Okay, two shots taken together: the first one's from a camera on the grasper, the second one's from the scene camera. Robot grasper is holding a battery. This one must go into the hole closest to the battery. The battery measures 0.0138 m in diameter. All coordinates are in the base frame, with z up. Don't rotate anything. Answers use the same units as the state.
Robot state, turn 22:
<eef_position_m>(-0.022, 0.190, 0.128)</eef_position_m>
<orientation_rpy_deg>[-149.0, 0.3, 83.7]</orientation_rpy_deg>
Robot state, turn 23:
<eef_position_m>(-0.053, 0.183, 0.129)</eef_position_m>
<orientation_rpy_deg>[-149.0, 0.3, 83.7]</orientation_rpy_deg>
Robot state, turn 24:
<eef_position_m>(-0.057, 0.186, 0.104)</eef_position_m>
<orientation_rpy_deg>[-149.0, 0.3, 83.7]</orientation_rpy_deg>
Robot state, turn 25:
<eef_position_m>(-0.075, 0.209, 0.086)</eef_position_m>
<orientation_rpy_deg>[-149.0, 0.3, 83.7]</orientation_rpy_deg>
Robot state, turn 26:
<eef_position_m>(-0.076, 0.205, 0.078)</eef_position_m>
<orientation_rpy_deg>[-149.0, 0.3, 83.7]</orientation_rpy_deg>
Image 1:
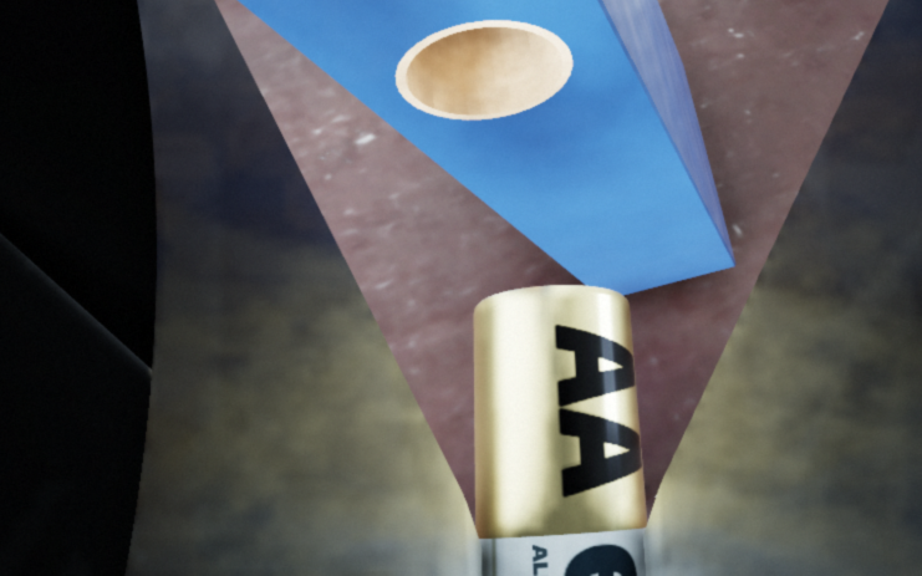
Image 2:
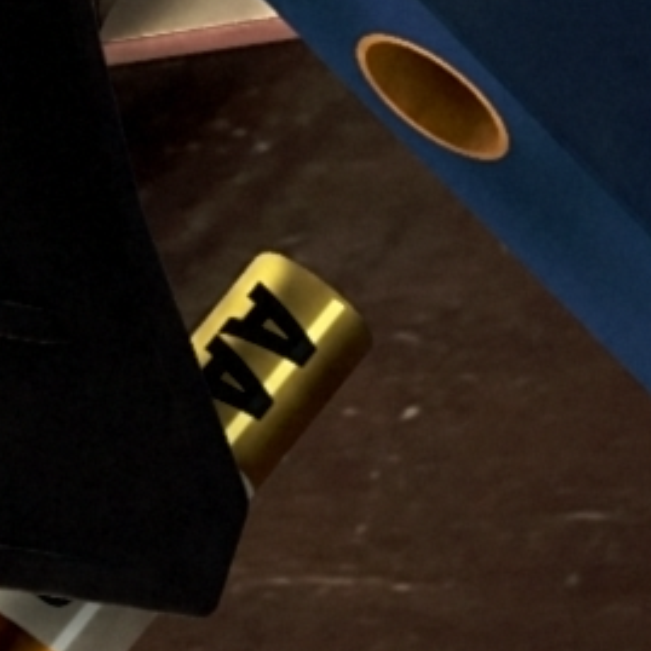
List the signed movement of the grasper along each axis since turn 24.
(-0.019, 0.019, -0.026)
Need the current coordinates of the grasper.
(-0.076, 0.205, 0.078)
